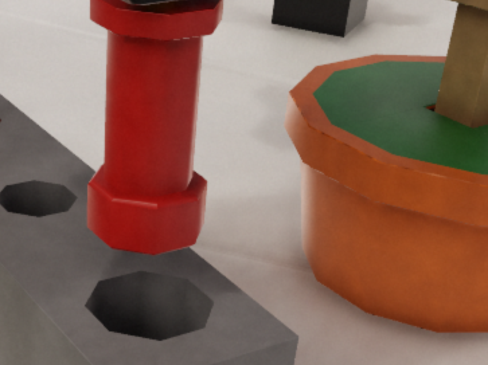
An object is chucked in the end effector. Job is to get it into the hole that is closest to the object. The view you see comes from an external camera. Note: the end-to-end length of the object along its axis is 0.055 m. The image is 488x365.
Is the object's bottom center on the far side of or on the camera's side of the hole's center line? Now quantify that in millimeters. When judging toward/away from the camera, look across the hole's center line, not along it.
Far side, 5.1 mm
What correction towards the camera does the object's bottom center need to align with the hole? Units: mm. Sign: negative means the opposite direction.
+5.1
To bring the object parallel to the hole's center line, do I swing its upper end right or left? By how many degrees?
Right, 1°
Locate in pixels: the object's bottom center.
(145, 230)
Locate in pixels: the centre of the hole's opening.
(150, 303)
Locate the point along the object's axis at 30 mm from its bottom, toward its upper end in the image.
(154, 59)
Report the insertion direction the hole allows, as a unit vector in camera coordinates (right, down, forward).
[-0.05, 0.82, 0.57]
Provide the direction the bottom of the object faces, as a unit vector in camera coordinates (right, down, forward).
[-0.04, 0.82, 0.57]
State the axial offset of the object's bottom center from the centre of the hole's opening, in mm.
11.9 mm
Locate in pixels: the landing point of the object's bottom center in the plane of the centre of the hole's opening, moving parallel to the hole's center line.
(141, 288)
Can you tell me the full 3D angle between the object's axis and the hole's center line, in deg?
1°
